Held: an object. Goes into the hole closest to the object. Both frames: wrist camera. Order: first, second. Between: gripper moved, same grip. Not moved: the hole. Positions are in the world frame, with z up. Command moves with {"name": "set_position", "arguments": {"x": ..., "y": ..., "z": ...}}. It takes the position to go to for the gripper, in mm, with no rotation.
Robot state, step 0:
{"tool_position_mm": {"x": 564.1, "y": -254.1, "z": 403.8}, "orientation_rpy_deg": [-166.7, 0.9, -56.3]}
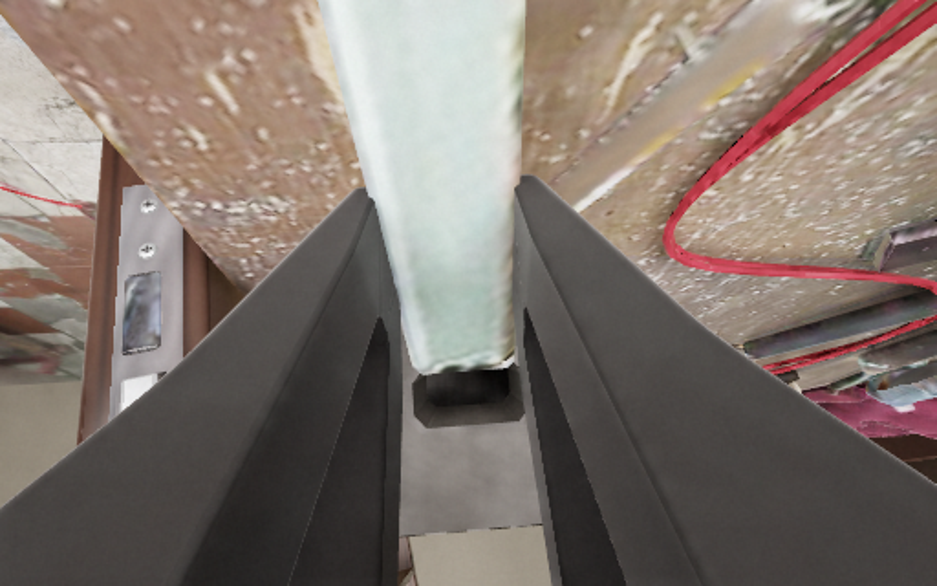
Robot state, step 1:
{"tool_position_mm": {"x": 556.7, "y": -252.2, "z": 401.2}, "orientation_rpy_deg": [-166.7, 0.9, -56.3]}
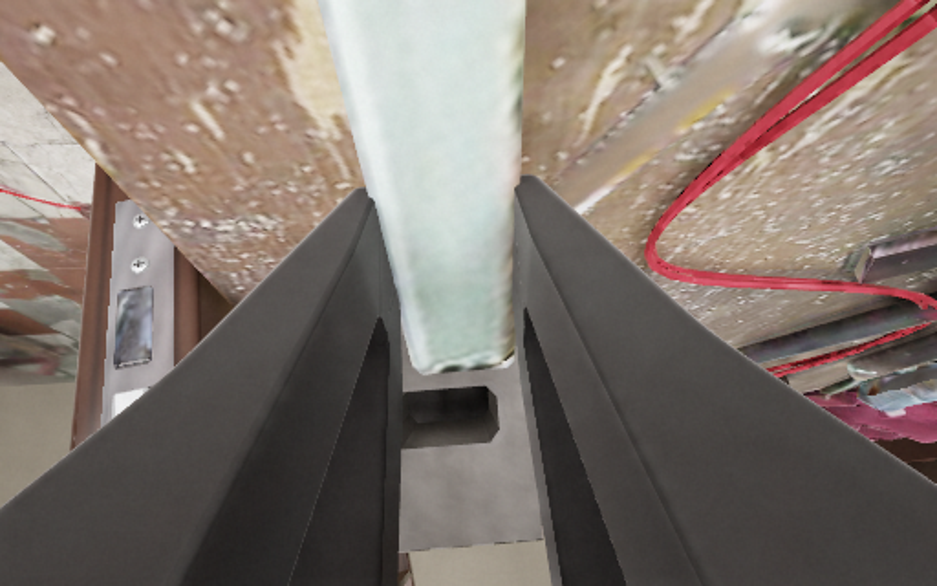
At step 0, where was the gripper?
{"x": 564.1, "y": -254.1, "z": 403.8}
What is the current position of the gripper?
{"x": 556.7, "y": -252.2, "z": 401.2}
